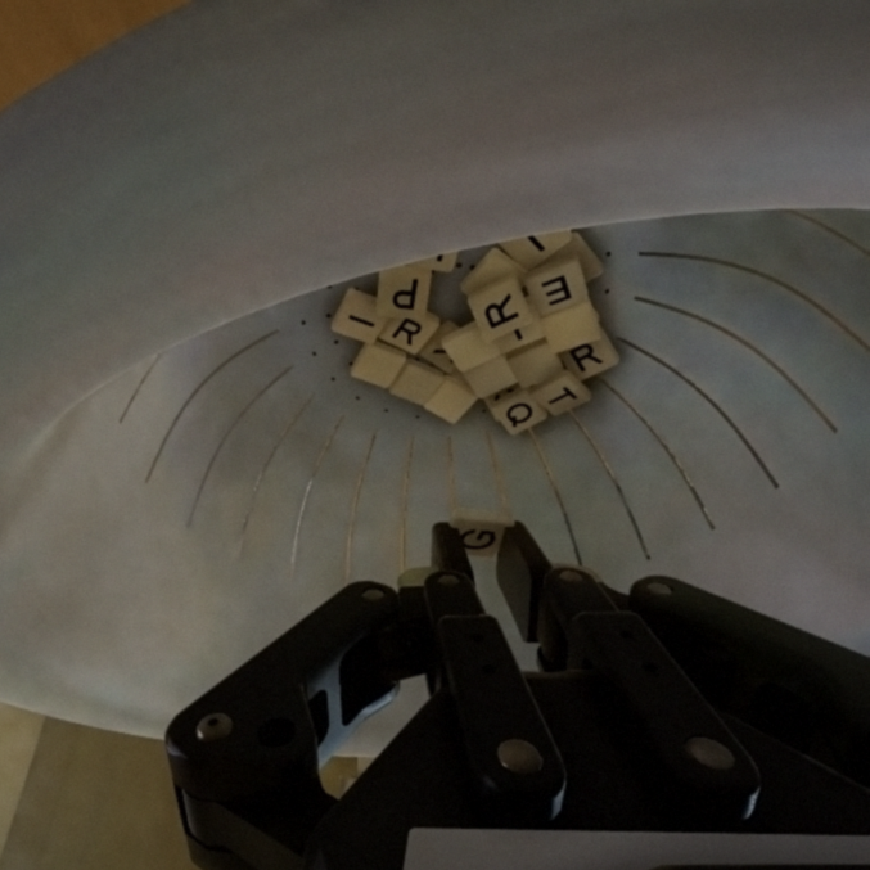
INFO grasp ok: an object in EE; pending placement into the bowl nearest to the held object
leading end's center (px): (474, 528)
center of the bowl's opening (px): (474, 473)
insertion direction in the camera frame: [-0.01, -0.83, 0.56]
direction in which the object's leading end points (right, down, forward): [-0.01, -0.76, 0.65]
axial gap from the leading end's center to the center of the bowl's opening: 13 mm
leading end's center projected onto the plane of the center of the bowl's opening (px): (470, 494)

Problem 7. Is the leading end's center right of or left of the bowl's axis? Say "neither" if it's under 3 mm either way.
neither

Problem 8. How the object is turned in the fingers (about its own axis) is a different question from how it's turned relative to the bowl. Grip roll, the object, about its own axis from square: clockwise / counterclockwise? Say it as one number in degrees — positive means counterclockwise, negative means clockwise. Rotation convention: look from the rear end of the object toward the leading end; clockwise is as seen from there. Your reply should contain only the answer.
-12

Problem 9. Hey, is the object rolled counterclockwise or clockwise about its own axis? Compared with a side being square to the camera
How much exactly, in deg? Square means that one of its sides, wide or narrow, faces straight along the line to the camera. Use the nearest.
25° clockwise

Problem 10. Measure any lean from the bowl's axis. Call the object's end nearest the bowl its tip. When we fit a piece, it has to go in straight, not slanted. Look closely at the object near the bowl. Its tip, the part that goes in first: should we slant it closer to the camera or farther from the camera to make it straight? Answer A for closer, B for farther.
A

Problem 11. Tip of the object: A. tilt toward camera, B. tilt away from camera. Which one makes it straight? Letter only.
A

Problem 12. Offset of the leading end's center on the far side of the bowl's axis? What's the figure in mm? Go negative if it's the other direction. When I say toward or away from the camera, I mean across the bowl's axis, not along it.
+12
